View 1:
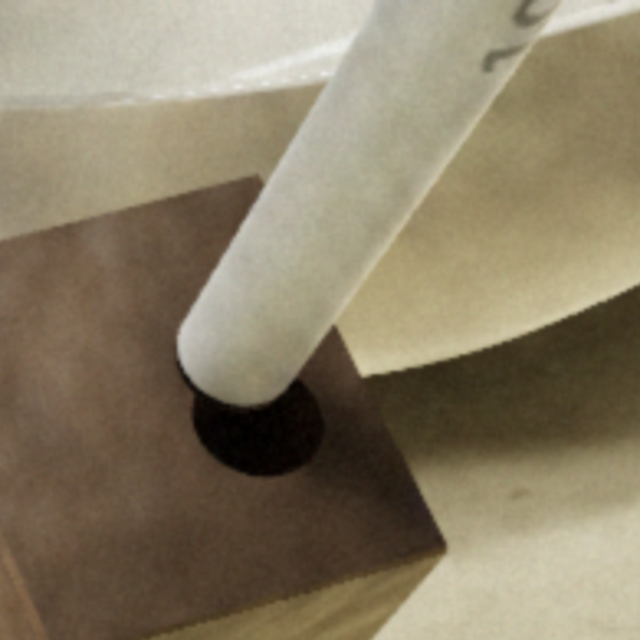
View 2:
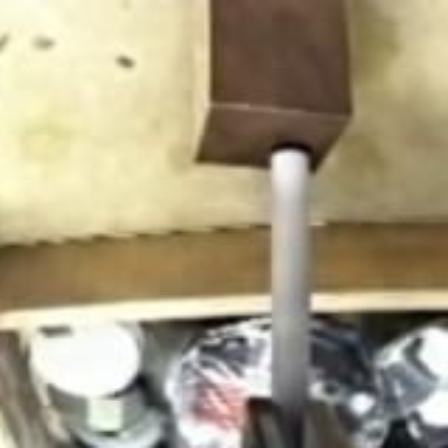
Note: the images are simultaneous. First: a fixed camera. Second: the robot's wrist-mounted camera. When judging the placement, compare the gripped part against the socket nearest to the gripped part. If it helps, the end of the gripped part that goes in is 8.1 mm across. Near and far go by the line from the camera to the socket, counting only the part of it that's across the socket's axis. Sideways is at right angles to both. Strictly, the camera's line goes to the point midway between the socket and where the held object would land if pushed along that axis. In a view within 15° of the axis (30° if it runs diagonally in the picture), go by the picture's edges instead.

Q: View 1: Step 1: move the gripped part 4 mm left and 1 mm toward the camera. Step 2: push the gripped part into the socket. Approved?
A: Not yet. That move goes the wrong way. Tilt the gripped part's tail end 2 deg left, pivoting on its leading end. Move the gripped part 4 mm right and 1 mm toward the camera. Then push it straight in.
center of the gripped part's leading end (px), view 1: x=229, y=363
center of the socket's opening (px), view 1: x=257, y=418
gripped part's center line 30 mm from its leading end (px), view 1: x=429, y=59
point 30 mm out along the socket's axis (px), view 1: x=446, y=117
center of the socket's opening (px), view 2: x=291, y=150
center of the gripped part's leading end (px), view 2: x=289, y=152
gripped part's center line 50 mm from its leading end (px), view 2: x=289, y=385
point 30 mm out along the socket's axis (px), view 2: x=292, y=282
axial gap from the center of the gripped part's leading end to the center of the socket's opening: 2 mm
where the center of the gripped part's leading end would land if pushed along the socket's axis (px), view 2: x=289, y=143
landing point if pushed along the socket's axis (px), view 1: x=219, y=380

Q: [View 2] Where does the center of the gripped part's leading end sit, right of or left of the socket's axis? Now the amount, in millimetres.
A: 0 mm

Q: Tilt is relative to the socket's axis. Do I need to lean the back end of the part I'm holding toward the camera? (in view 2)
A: Yes.

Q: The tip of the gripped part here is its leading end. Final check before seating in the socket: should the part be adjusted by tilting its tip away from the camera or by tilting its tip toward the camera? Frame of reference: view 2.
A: It should be adjusted by tilting its tip 2° away from the camera.
